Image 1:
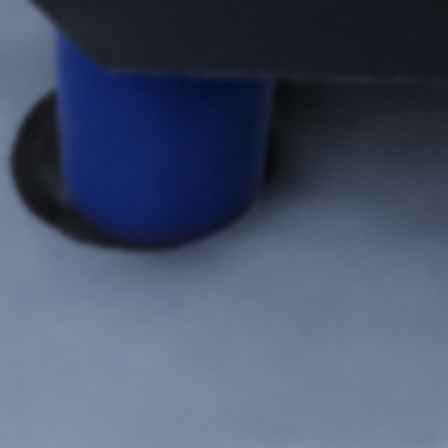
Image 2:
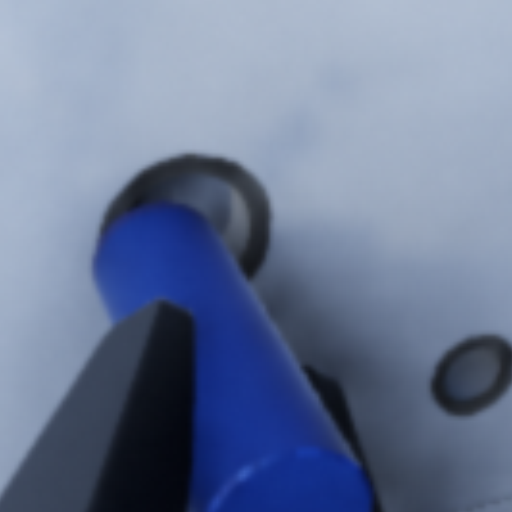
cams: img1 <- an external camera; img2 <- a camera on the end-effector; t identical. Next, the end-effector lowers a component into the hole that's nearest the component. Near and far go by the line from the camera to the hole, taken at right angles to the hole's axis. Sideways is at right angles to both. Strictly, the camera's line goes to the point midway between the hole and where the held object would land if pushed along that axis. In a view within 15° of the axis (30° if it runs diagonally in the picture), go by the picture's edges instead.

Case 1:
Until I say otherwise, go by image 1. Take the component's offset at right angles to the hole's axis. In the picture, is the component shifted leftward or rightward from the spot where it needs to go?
It's shifted rightward.

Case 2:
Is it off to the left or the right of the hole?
right

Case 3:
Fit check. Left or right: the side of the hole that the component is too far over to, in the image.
Right

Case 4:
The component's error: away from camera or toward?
Toward the camera.

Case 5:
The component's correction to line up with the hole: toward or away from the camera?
Away

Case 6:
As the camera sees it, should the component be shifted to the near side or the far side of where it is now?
the far side
